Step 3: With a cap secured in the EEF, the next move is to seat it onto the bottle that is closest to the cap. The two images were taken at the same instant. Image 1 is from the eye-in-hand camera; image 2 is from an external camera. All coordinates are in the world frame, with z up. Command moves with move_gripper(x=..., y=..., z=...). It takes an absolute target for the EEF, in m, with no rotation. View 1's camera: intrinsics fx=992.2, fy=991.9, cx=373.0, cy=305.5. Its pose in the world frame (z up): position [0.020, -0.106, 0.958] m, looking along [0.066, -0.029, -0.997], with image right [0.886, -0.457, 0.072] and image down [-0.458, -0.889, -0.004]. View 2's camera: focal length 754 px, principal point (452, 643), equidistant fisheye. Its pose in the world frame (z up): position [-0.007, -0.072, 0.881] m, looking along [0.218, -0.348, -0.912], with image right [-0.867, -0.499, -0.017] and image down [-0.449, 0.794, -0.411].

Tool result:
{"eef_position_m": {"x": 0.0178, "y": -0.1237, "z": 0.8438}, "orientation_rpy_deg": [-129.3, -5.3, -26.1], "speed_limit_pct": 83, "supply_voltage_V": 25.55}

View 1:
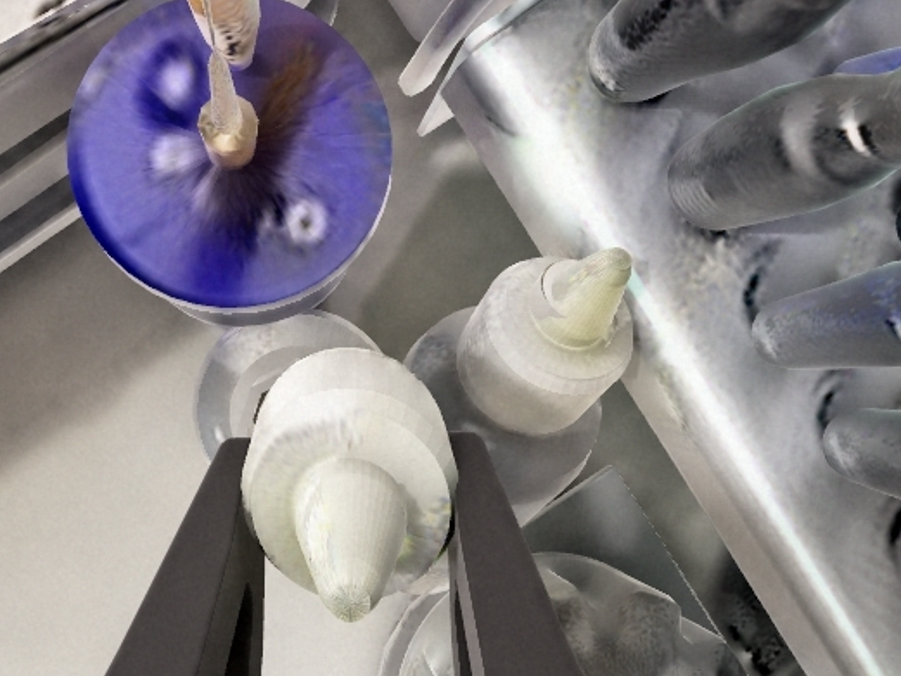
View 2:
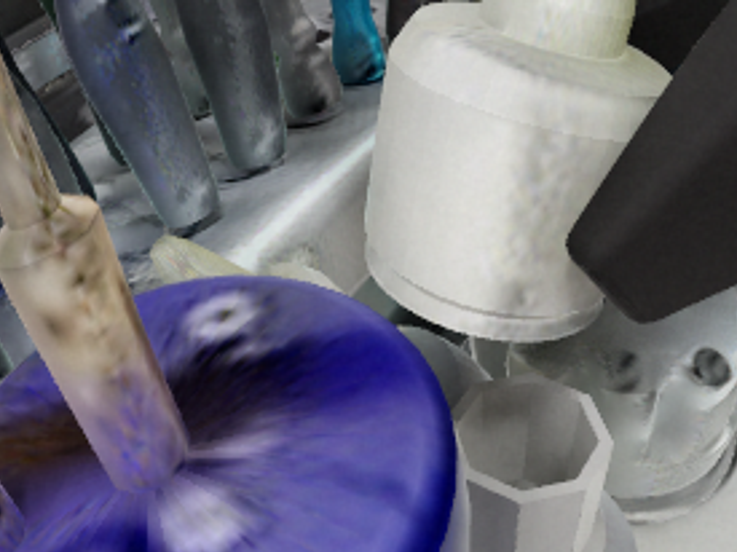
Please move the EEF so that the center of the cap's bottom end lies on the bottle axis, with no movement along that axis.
move_gripper(x=0.0119, y=-0.1222, z=0.8438)
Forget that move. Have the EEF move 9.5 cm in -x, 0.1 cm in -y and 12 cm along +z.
move_gripper(x=-0.0772, y=-0.1247, z=0.9638)
